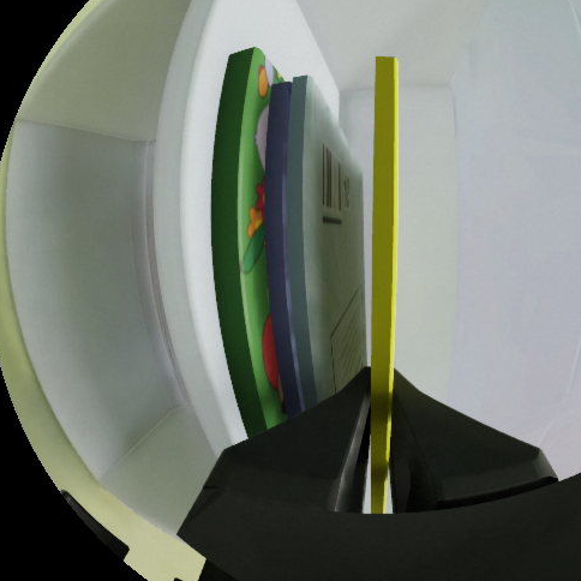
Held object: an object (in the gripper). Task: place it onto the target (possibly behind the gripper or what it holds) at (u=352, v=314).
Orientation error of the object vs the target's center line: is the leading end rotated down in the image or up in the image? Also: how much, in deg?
Up, 0.5°

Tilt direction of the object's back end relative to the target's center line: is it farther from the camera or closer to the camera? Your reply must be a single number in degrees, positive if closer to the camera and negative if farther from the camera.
-3.8

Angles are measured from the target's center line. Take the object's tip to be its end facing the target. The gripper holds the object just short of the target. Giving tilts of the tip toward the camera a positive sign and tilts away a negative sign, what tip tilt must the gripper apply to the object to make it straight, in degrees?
-3.8°

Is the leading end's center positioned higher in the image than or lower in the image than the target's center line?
Lower

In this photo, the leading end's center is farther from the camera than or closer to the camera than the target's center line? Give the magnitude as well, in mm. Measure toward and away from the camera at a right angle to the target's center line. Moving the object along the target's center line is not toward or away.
Can't tell exactly from this view: somewhere between 6.0 mm closer and 11.0 mm farther. A closer look or another angle would help.

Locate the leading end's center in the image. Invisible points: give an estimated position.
(373, 347)

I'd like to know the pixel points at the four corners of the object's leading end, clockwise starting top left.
(375, 56), (376, 174), (373, 411), (371, 563)

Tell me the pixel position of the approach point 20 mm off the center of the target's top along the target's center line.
(388, 314)

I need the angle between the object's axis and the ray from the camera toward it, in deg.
89.6°

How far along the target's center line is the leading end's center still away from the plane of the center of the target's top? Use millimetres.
11.3 mm

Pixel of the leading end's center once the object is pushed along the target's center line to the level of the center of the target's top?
(353, 346)

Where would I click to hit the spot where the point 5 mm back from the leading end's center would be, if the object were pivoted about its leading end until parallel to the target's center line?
(382, 347)
